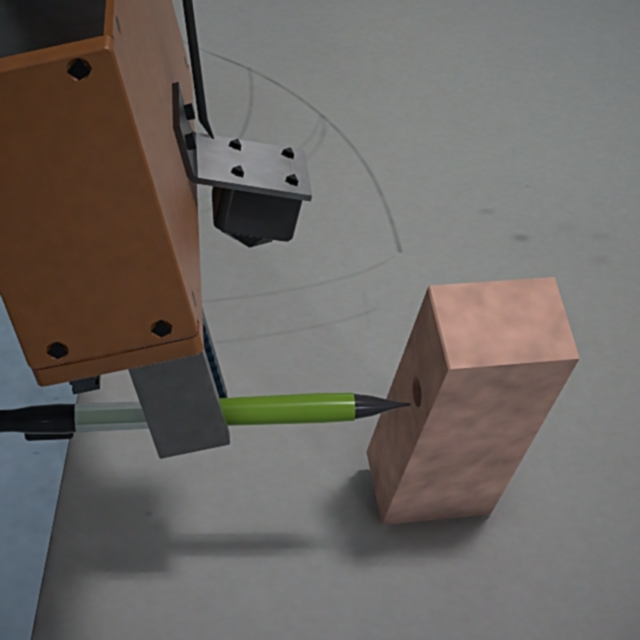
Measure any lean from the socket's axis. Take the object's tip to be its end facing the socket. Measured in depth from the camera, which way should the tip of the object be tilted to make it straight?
Away from the camera
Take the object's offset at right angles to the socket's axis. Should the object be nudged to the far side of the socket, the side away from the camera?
Yes
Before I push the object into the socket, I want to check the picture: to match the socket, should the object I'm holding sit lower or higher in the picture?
higher
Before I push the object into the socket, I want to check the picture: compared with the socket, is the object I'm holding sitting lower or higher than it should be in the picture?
lower
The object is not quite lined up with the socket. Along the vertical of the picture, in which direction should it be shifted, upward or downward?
Upward
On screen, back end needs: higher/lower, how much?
Lower, 2.6°
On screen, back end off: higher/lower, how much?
Higher, 2.6°
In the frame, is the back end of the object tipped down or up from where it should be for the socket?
up
